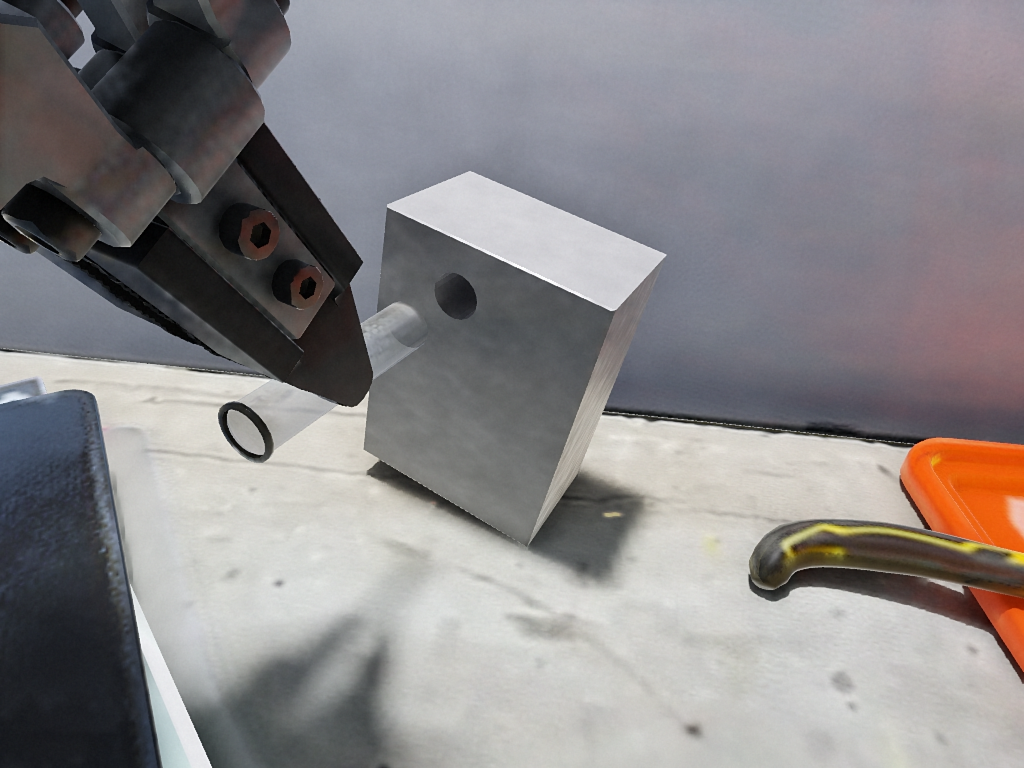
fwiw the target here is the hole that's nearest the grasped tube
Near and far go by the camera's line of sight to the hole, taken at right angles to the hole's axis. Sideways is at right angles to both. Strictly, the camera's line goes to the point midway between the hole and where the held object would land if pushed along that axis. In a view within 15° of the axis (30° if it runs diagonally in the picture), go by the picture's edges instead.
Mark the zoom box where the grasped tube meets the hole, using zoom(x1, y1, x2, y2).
zoom(230, 130, 550, 450)
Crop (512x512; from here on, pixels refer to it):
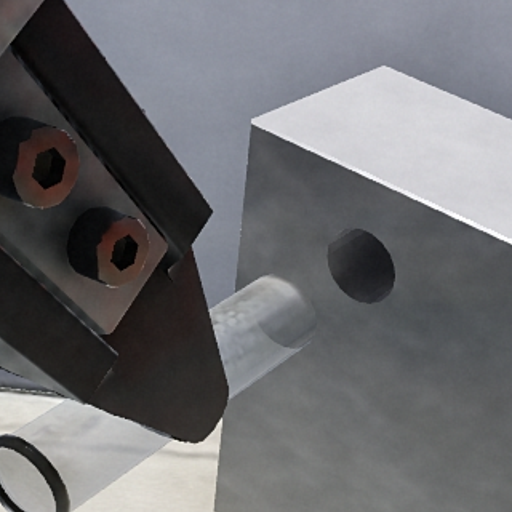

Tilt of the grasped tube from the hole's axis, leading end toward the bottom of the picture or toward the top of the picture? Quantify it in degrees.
Up, 0.1 deg

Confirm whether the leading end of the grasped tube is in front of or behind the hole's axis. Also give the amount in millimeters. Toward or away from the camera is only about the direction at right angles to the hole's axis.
Behind, 2.9 mm

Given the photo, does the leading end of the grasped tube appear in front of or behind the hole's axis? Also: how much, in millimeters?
Behind, 2.9 mm
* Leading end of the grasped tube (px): (283,312)
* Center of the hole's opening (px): (360,266)
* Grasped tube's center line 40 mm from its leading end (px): (53,465)
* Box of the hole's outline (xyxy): [327, 228, 394, 303]
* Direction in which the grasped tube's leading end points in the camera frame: [0.47, -0.47, 0.75]
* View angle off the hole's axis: 40.4 deg
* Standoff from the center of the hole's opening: 15.1 mm
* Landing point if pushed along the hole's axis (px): (345,270)
